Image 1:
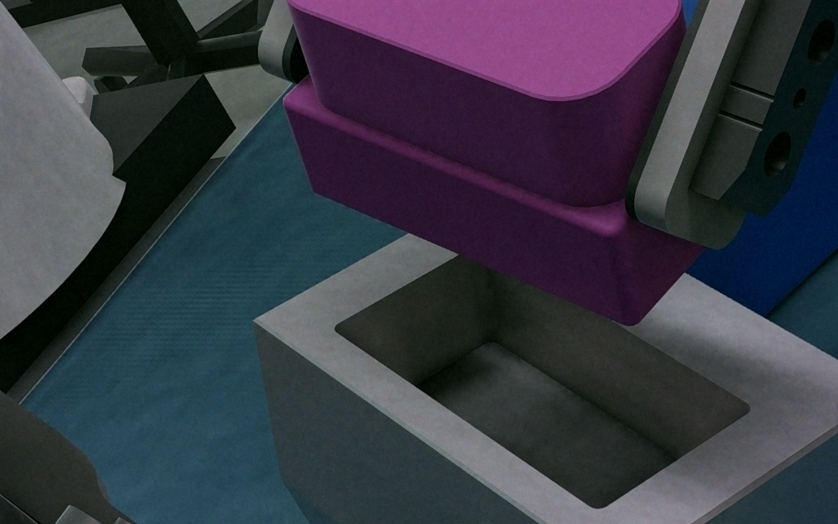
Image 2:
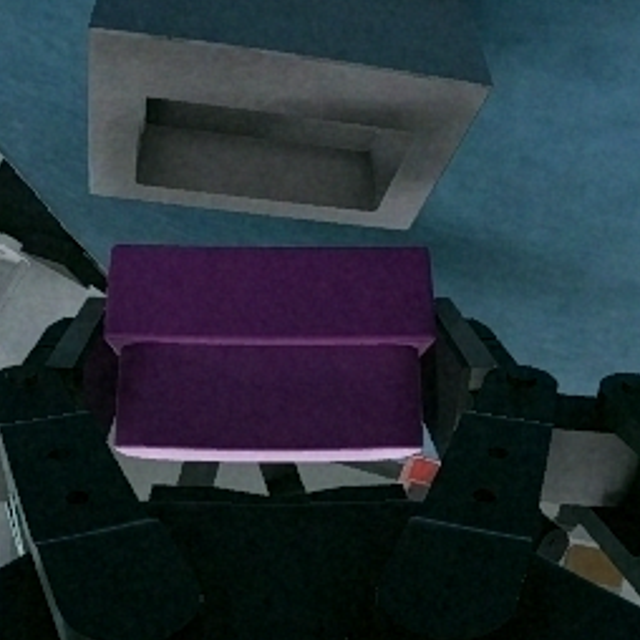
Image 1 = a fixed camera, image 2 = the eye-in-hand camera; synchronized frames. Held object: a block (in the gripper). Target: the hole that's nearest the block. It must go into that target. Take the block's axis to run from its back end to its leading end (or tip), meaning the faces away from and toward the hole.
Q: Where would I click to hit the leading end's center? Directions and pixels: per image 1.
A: (526, 191)
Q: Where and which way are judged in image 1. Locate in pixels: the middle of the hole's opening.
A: (535, 366)
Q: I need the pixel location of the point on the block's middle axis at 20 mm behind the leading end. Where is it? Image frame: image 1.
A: (500, 91)
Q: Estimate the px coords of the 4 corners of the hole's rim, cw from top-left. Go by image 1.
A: (330, 328), (481, 241), (755, 408), (597, 512)
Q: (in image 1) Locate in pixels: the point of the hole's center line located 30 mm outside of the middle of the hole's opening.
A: (520, 210)
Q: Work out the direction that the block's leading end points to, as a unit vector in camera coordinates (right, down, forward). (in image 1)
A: [0.21, 0.70, 0.68]
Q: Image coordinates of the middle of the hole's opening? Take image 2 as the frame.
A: (269, 159)
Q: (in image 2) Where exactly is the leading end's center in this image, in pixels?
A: (269, 272)
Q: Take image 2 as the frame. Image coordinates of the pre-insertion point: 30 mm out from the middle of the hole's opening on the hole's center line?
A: (268, 267)
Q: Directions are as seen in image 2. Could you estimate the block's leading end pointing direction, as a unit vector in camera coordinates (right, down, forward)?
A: [0.01, -0.88, 0.48]
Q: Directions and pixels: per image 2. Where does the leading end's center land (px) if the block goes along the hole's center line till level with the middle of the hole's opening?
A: (270, 155)
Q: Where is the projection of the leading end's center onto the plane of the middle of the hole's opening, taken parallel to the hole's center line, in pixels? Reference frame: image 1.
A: (542, 361)
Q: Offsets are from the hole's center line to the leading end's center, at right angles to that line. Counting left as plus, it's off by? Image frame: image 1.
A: -1.2 mm
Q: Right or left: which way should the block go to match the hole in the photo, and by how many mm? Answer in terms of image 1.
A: Left, 1.2 mm
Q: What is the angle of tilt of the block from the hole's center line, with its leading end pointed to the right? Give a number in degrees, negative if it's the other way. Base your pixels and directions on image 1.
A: 7
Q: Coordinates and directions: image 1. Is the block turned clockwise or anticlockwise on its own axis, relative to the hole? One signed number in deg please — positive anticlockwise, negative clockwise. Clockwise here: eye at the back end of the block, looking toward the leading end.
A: 10
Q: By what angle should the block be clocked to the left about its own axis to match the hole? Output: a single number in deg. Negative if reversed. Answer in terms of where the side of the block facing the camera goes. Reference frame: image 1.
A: 10
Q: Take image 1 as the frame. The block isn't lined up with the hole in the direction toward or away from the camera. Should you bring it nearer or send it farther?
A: Nearer
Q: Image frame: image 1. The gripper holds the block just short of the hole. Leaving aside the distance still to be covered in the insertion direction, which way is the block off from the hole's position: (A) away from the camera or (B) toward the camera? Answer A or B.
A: A
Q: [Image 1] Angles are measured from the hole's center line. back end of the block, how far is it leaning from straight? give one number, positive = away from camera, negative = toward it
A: -8°
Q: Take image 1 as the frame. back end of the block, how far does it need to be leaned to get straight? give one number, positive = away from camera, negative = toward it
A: +8°
